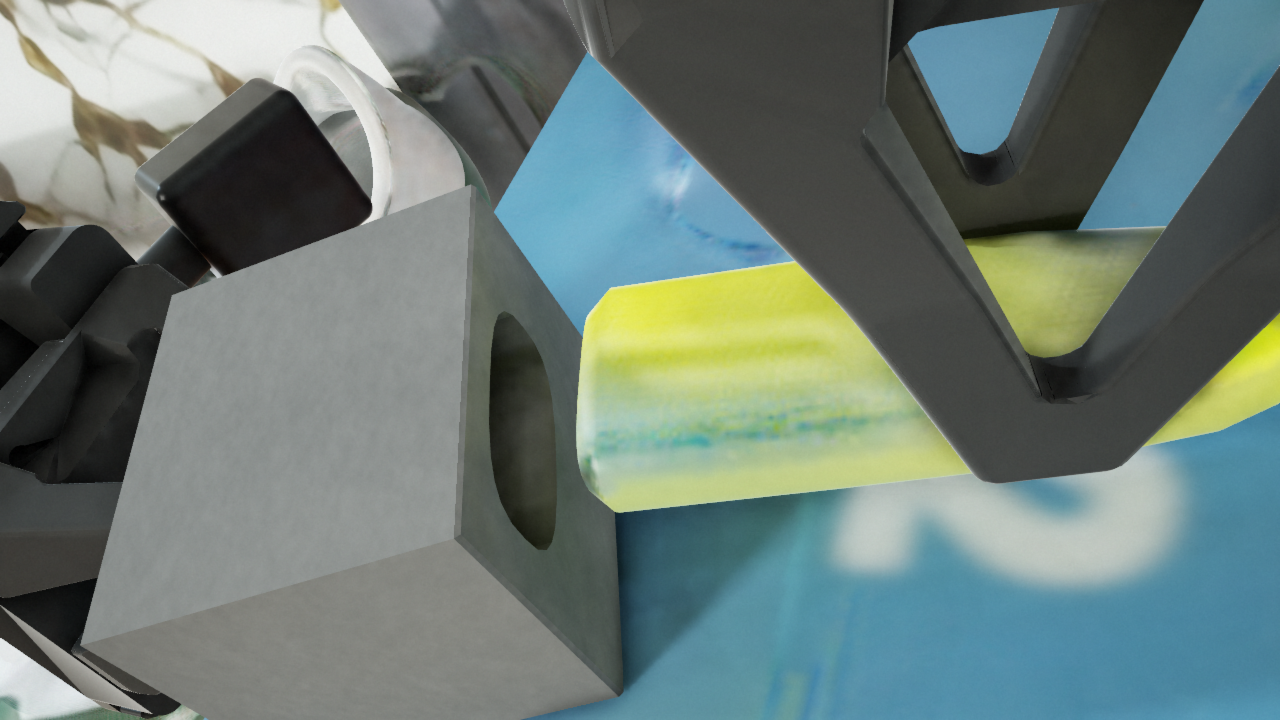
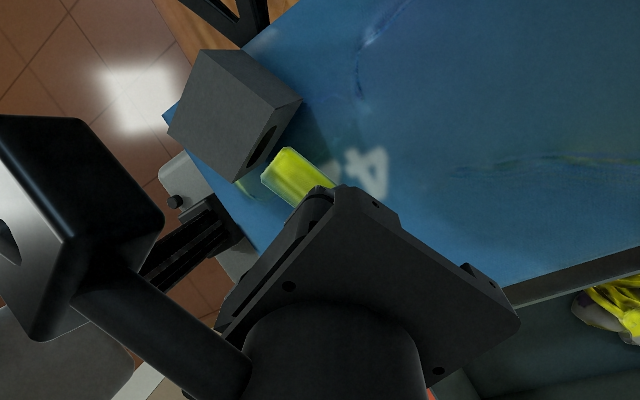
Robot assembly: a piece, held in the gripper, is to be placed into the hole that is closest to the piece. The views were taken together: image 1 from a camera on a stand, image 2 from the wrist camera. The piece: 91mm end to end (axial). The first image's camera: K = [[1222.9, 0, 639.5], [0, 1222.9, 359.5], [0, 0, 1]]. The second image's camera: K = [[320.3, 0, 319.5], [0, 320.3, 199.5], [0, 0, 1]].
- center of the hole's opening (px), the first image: [524, 426]
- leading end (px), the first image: [590, 400]
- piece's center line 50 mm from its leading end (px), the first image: [1046, 346]
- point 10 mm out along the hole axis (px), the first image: [601, 402]
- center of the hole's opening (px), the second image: [261, 147]
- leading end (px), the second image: [271, 161]
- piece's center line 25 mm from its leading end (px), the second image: [306, 188]
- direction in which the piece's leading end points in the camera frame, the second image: [-0.77, -0.60, -0.21]
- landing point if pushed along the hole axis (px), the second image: [257, 150]
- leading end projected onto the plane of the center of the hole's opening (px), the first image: [513, 424]
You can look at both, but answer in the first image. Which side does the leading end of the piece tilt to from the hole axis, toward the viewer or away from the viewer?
toward
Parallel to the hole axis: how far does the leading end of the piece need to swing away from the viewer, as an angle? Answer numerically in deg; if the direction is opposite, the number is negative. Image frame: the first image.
+4
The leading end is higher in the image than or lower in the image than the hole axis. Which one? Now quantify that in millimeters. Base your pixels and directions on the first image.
higher, 1 mm
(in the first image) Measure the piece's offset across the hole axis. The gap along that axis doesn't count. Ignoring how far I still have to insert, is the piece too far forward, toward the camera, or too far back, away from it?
It's too far forward.
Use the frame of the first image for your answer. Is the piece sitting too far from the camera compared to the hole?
No
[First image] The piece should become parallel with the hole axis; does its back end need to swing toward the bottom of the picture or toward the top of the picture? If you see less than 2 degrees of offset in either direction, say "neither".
up
